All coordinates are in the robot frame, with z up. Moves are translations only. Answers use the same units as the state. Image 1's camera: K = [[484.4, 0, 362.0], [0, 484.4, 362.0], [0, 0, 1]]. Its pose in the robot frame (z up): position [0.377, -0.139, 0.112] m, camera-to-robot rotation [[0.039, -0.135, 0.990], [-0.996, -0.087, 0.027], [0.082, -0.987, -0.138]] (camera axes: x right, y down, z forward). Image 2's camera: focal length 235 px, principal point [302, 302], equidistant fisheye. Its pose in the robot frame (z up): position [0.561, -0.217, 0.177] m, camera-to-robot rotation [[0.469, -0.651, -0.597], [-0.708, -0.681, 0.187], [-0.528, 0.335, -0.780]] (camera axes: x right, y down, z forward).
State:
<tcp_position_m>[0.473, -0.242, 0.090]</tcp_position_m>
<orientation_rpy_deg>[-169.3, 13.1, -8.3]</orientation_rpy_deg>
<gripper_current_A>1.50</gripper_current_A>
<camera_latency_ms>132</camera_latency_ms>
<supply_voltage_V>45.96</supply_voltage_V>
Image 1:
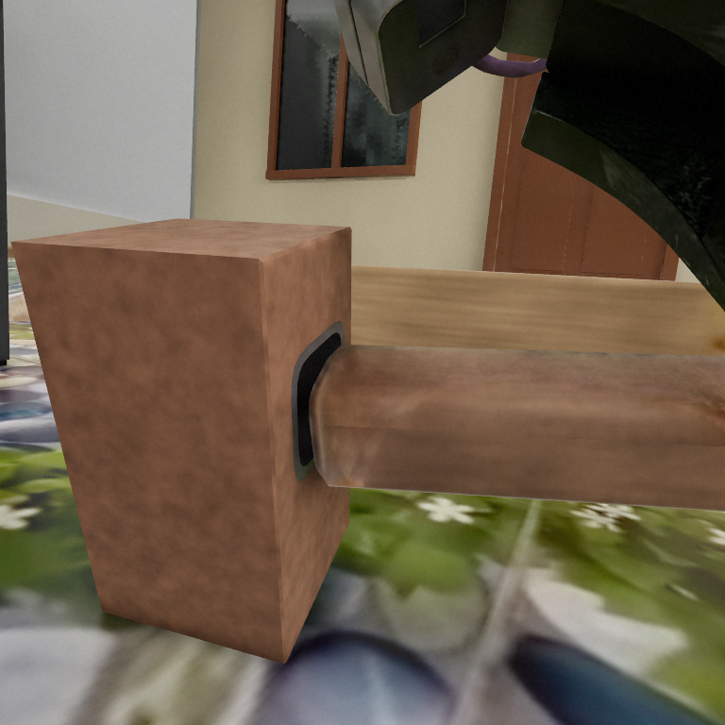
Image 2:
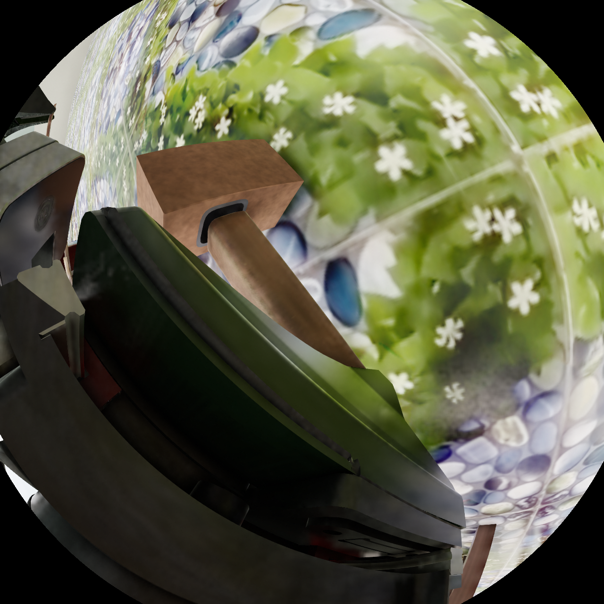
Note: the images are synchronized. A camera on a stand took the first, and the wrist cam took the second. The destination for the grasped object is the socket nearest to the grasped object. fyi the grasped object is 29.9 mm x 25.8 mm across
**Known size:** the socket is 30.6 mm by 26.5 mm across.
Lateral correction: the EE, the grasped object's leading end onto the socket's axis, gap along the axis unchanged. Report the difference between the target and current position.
[0.003, -0.001, 0.003]

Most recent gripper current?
1.50 A
